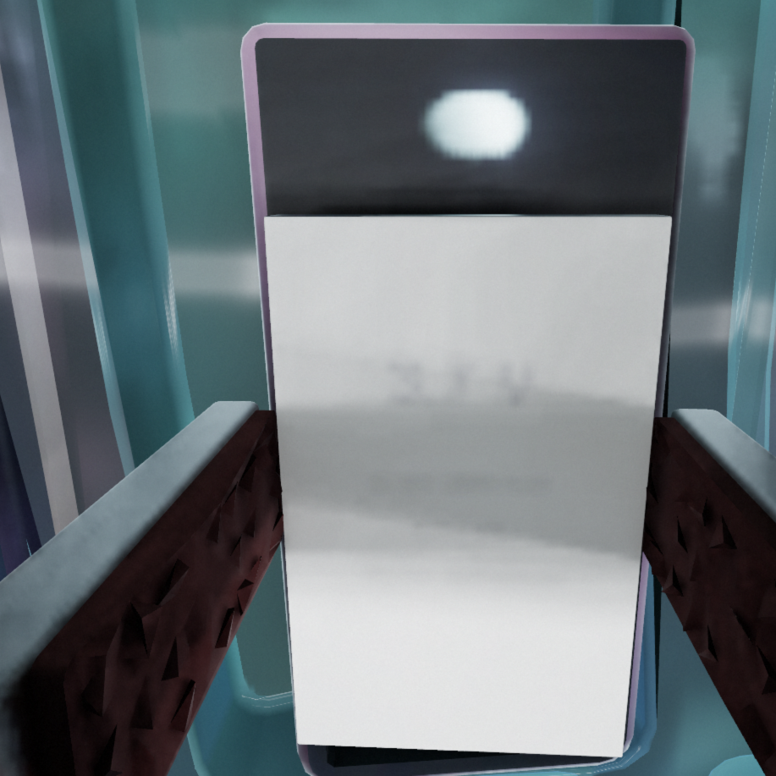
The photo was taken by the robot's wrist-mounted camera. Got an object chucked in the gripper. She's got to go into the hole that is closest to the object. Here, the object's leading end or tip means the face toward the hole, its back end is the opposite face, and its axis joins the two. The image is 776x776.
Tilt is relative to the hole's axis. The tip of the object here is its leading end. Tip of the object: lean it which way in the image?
Left
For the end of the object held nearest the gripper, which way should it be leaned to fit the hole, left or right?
right
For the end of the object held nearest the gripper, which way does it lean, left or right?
left
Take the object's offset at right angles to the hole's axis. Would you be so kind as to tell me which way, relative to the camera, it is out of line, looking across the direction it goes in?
Toward the camera
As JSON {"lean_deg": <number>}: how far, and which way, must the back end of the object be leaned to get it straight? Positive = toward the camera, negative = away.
{"lean_deg": -2}
